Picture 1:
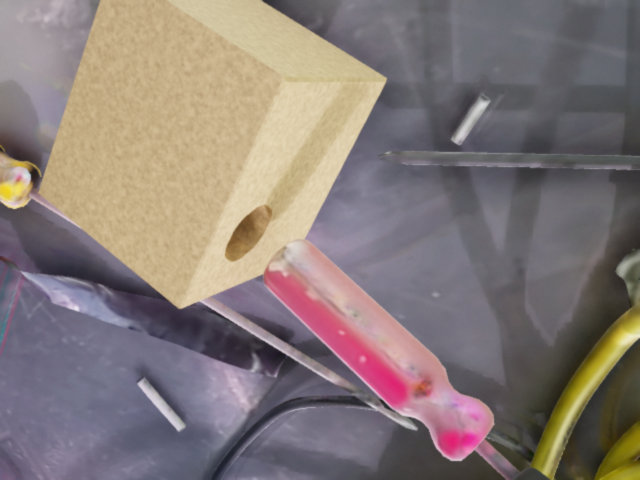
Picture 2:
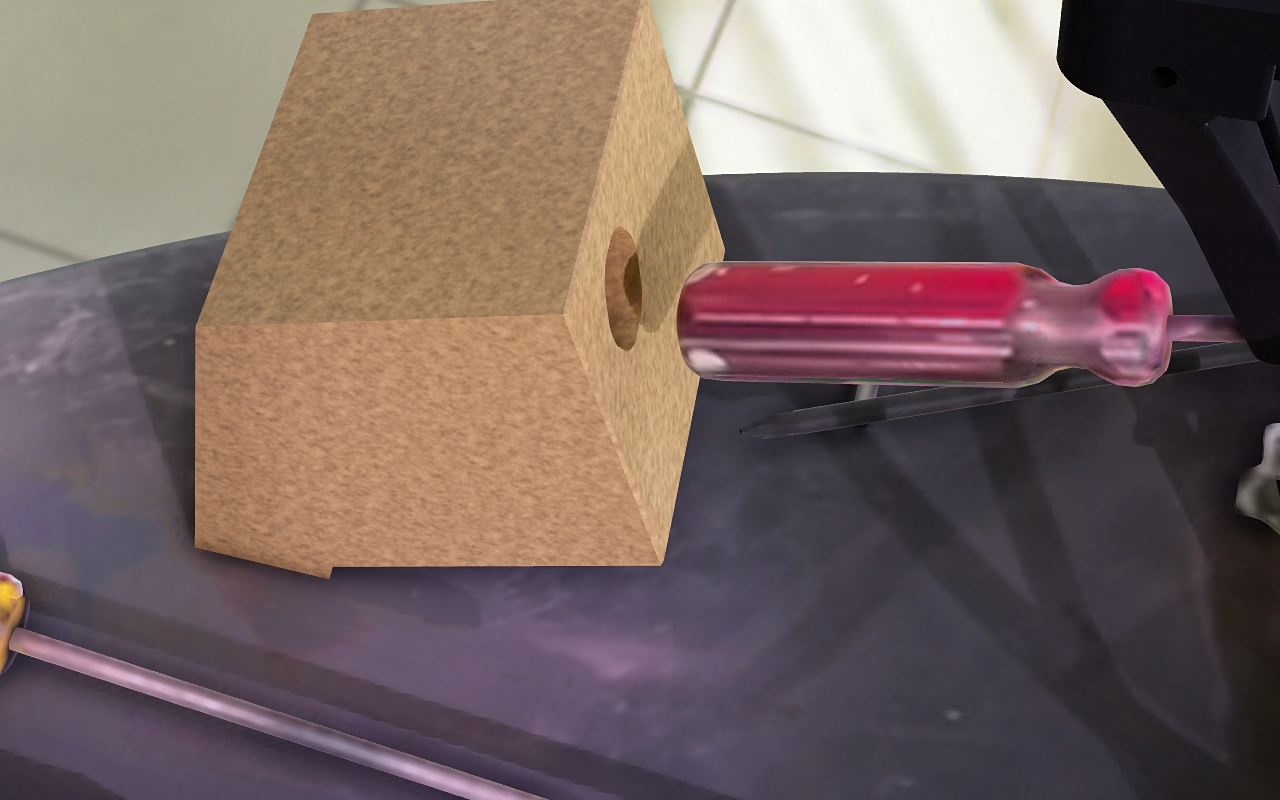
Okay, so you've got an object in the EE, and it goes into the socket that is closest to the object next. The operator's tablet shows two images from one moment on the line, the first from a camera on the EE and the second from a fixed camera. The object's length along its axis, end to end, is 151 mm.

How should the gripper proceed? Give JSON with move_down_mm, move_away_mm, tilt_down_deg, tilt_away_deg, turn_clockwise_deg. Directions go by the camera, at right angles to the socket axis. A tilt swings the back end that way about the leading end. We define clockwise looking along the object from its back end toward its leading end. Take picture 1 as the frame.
{"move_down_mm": 0.0, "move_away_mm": -5.0, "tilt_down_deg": -6, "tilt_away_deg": -1, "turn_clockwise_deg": 0}
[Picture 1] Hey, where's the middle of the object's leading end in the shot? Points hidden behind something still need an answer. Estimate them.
(278, 255)
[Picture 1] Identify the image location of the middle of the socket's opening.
(249, 233)
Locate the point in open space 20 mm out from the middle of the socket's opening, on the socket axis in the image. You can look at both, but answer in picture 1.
(308, 278)
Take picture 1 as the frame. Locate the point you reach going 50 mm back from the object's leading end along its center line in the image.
(422, 390)
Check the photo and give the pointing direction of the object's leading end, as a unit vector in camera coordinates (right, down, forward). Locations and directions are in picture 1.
[-0.71, -0.64, 0.29]
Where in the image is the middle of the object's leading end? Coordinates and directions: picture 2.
(683, 320)
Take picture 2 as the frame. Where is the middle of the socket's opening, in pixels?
(623, 289)
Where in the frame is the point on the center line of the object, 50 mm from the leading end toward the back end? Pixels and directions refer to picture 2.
(1035, 326)
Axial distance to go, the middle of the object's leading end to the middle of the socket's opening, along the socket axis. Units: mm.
8.2 mm
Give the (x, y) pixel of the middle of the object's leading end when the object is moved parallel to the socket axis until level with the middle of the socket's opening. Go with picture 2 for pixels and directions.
(628, 322)
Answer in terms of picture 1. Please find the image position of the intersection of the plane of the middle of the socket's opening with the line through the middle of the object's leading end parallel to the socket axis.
(254, 237)
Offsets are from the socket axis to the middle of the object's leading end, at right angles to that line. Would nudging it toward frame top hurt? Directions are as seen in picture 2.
No
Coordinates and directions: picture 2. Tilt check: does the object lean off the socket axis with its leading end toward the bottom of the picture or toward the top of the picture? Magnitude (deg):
Up, 3°
